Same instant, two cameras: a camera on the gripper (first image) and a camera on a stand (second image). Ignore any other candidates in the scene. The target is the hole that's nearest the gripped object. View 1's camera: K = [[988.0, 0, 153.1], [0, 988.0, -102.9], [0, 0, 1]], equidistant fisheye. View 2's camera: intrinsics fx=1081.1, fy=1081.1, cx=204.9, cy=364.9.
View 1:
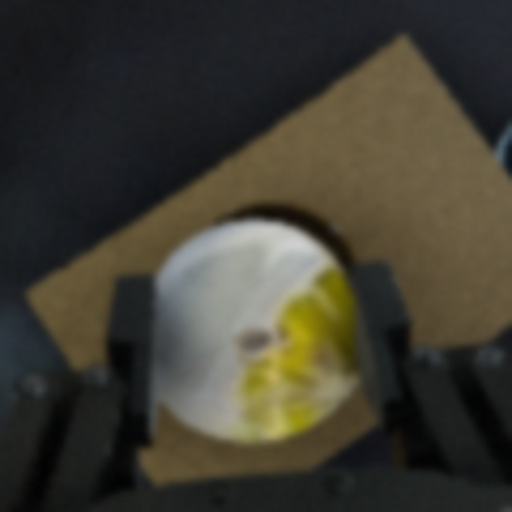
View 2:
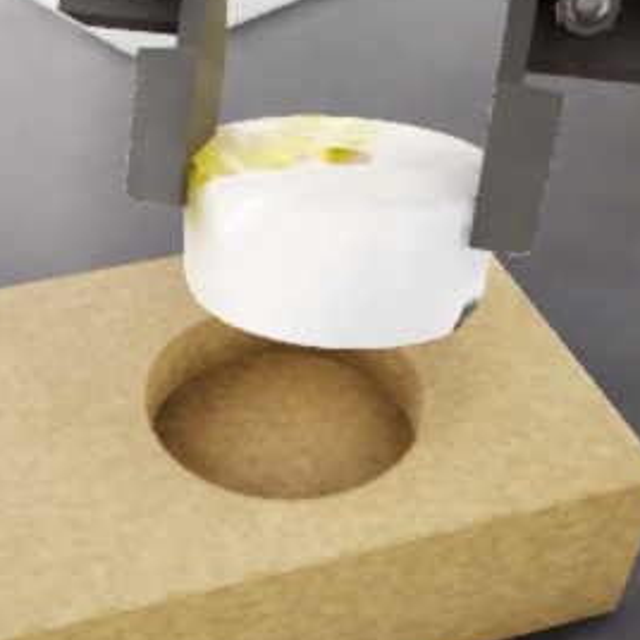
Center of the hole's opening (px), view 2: (283, 392)
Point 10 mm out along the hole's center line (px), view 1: (274, 296)
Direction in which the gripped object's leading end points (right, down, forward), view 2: [-0.03, 0.88, 0.47]

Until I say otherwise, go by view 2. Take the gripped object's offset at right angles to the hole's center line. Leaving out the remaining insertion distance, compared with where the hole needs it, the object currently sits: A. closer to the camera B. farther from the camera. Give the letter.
B

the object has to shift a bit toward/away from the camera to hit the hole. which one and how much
toward, 2 mm
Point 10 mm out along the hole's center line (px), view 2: (284, 342)
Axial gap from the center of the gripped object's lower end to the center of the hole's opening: 20 mm
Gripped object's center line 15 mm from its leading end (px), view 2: (340, 178)
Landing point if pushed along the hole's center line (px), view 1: (248, 310)
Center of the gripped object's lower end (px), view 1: (250, 316)

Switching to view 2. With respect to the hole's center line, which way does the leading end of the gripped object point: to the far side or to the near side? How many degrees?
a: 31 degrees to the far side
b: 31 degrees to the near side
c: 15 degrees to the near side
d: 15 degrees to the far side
c

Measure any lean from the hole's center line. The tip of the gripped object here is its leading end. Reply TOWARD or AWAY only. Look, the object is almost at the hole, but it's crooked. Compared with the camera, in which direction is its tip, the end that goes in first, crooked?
TOWARD
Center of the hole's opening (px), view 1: (272, 294)
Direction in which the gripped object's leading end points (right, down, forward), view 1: [0.04, 0.10, 0.99]
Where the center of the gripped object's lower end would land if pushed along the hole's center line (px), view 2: (323, 384)
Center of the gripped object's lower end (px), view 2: (330, 282)

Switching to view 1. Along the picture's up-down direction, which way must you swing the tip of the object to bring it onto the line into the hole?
Downward

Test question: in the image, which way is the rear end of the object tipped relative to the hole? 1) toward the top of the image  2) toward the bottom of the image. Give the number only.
2

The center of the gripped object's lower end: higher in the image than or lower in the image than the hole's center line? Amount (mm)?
Lower, 4 mm

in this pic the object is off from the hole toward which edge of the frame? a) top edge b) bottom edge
b
